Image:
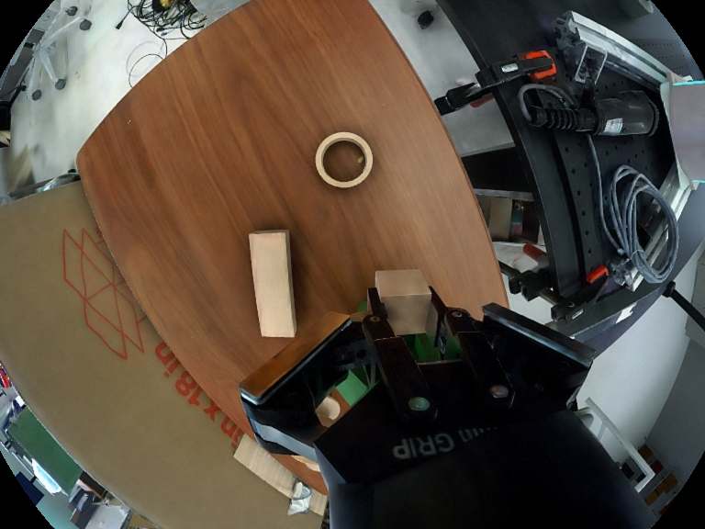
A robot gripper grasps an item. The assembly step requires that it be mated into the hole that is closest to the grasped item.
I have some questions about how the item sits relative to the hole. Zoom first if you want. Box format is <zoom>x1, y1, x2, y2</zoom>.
<zoom>350, 250, 480, 380</zoom>
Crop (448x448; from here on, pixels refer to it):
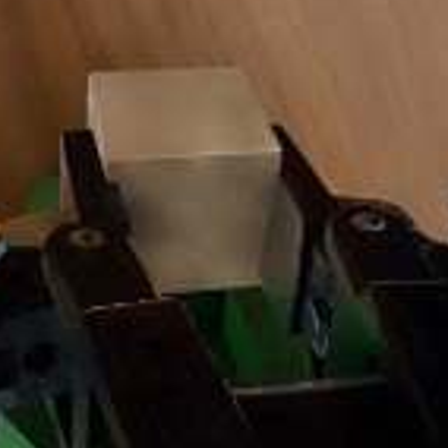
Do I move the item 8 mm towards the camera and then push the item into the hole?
No. Swing the item's back end 10 degrees away from the camera, pivoting on its leading end. Then make that move, and push it straight in.
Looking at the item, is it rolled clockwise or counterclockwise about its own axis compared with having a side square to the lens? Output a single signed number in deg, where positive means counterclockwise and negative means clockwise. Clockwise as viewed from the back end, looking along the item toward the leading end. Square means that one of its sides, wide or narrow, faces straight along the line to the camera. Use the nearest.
13
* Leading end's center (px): (168, 241)
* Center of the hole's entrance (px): (161, 331)
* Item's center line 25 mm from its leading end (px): (178, 125)
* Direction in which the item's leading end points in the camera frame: [0.02, 0.89, 0.45]
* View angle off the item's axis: 52 degrees
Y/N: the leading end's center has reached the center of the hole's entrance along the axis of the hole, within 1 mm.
No
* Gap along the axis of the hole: 15 mm
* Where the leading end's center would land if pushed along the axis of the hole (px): (163, 308)
